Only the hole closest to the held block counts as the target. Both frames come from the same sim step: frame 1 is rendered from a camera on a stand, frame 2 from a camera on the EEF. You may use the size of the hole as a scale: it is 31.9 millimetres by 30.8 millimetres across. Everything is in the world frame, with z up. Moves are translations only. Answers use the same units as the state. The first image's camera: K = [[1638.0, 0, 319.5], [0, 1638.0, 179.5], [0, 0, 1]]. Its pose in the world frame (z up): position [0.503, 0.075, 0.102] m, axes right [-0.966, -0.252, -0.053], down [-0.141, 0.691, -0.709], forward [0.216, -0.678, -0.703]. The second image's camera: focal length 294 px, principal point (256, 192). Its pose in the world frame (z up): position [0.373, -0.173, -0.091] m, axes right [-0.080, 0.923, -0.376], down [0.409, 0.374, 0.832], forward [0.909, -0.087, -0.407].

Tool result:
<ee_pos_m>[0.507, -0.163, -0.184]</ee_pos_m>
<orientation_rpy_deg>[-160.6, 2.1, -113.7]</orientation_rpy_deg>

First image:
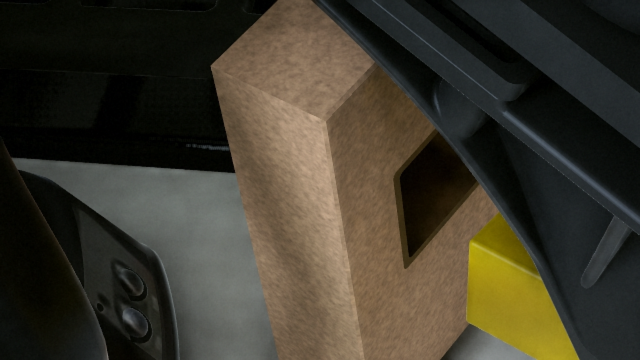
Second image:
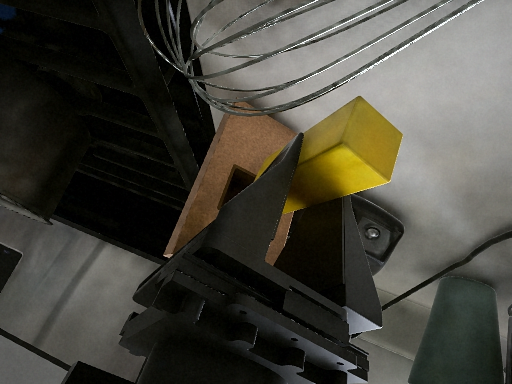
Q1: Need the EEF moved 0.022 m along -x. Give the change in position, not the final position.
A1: [-0.022, 0.000, 0.000]
